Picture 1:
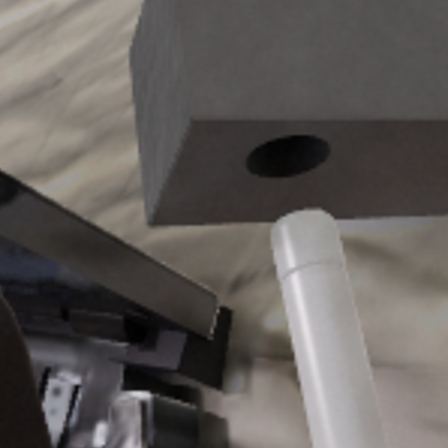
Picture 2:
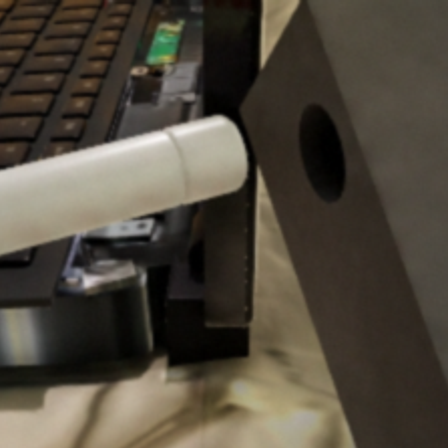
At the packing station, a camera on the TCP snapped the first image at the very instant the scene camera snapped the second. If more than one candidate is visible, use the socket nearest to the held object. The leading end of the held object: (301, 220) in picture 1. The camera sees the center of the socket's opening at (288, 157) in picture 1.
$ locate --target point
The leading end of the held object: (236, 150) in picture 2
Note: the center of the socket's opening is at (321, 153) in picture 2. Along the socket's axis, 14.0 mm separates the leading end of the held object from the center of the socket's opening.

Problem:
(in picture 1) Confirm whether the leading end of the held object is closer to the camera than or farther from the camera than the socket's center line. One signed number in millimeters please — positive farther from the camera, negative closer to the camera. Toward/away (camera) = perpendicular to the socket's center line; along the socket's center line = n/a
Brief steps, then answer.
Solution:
Picture 1: leading end at (301, 220), socket at (288, 157)
Picture 2: leading end at (236, 150), socket at (321, 153)
Let g be the gap along the axis, d the offset away from picture 1's camera, and s the offset to the right in picture 1
s ≈ 0.1 mm
In picture 1 it looks 10.1 mm out along the axis: 0.89 g + 0.46 d = 10.1
In picture 2 it looks -3.1 mm across the axis (down is positive): 0.64 d + 0.77 s = -3.1
Solving: g = 13.9 mm, d = -5.0 mm
Answer: -5.0
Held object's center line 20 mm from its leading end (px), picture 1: (328, 342)
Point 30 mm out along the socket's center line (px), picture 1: (321, 327)
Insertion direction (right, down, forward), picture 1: [-0.20, -0.82, 0.54]
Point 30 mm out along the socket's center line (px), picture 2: (125, 200)
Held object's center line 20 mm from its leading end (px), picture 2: (98, 187)
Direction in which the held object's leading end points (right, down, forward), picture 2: [0.92, -0.28, 0.28]
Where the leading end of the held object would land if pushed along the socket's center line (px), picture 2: (327, 129)
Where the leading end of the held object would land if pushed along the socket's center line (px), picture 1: (285, 143)
